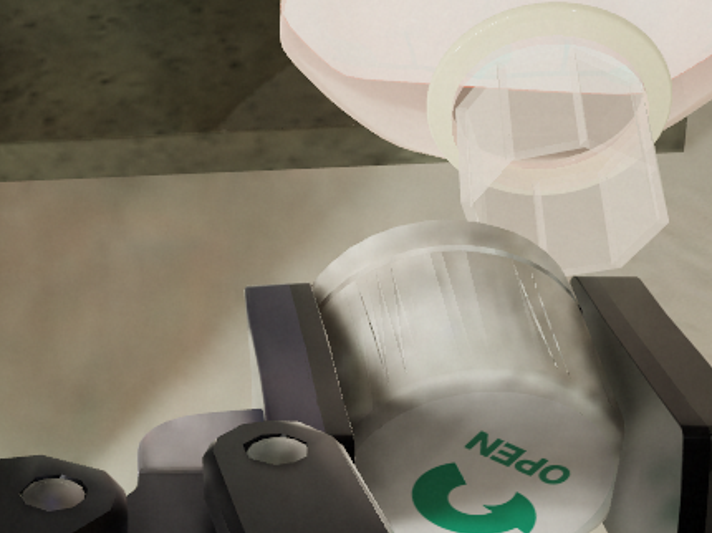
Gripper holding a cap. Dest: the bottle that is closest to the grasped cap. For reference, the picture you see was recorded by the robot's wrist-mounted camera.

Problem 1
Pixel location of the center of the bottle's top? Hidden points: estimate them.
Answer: (564, 212)
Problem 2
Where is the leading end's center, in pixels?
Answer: (431, 326)
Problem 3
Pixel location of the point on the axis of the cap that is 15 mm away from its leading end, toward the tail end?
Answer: (454, 424)
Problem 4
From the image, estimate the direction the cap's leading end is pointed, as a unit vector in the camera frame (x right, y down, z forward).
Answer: [0.02, -0.58, 0.81]
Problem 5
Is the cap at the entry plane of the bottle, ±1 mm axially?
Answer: No
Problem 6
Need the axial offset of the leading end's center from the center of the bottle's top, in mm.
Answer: 26.0 mm
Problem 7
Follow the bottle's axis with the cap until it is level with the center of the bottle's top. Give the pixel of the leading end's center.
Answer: (425, 166)
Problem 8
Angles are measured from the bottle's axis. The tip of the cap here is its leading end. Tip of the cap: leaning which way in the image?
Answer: Left
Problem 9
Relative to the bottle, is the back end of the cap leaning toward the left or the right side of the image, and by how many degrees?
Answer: Toward the right side, 8 degrees
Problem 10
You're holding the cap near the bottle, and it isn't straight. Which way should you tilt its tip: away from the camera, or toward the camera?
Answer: toward
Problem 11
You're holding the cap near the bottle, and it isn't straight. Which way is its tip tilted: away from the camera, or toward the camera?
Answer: away
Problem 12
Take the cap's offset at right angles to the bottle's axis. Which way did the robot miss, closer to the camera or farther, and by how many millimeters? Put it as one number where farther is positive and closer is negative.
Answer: -9.8 mm
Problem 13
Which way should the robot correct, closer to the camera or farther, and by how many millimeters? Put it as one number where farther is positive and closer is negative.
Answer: +9.8 mm
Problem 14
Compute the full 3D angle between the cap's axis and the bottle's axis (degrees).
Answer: 10°
